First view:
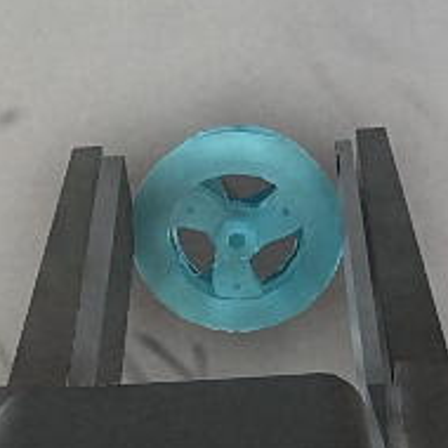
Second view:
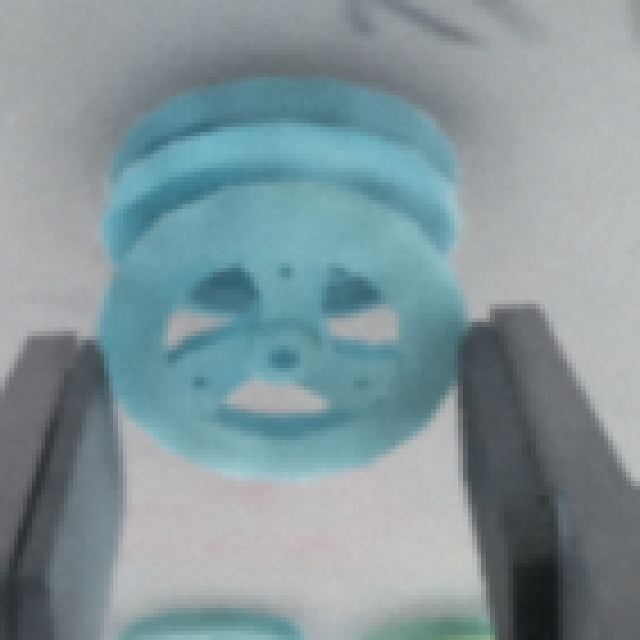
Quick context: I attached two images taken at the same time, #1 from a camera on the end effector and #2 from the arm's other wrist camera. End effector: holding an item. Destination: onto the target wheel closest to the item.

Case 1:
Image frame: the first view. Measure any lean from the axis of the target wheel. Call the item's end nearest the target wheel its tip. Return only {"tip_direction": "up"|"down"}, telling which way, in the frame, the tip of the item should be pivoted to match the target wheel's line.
{"tip_direction": "down"}
